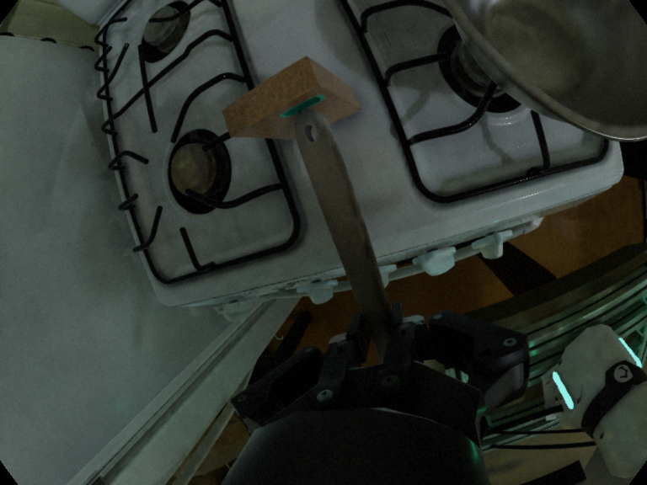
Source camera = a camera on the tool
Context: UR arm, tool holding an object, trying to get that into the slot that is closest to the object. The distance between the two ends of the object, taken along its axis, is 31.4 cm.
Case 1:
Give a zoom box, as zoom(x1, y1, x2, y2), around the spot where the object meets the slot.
zoom(210, 70, 400, 260)
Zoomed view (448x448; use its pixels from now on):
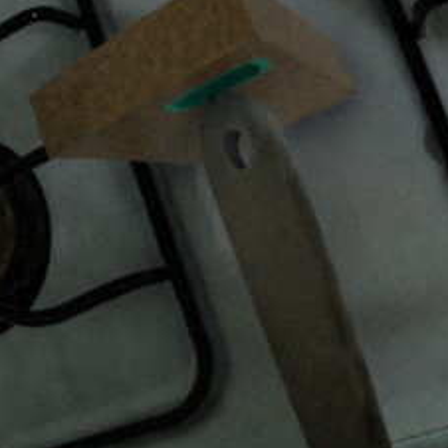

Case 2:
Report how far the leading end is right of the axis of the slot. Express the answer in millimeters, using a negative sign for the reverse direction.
0

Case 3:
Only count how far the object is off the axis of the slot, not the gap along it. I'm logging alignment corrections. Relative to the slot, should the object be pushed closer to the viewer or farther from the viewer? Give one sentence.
It should be pushed closer to the viewer.
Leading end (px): (223, 96)
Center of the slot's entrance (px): (217, 86)
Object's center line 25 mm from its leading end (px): (254, 180)
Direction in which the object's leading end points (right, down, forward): [-0.33, -0.93, -0.14]
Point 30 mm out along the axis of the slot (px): (257, 191)
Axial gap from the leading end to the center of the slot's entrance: 1 mm
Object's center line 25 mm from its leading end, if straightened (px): (255, 180)
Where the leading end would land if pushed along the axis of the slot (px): (221, 91)
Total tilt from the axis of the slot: 1 degree
